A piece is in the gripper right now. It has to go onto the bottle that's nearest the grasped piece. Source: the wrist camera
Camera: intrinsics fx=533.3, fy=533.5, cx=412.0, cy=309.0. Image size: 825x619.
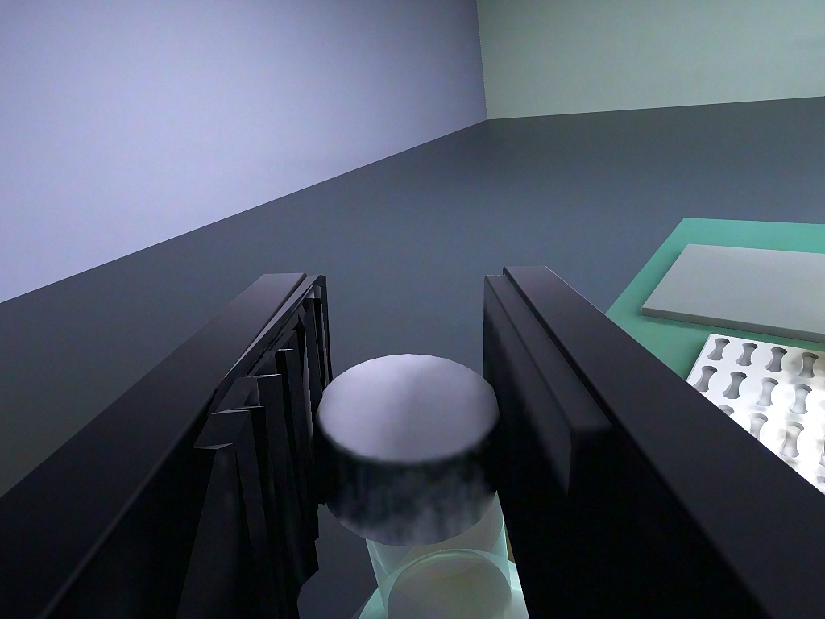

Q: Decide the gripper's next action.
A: Swing the piece's rear end 8 deg left, pivoting on its lower end. Shift the piece 0.2 cm right and 0.3 cm away from the camera. Then push it straight on.
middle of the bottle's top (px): (432, 517)
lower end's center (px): (409, 478)
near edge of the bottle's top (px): (446, 578)
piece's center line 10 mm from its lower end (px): (408, 423)
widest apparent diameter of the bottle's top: 140 px
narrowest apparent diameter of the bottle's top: 110 px
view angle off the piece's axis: 46 deg
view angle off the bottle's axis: 43 deg
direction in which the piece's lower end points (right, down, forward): [0.01, 0.90, 0.44]
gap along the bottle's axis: 1.1 cm
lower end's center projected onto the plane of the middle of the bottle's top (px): (421, 534)
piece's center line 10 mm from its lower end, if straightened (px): (398, 423)
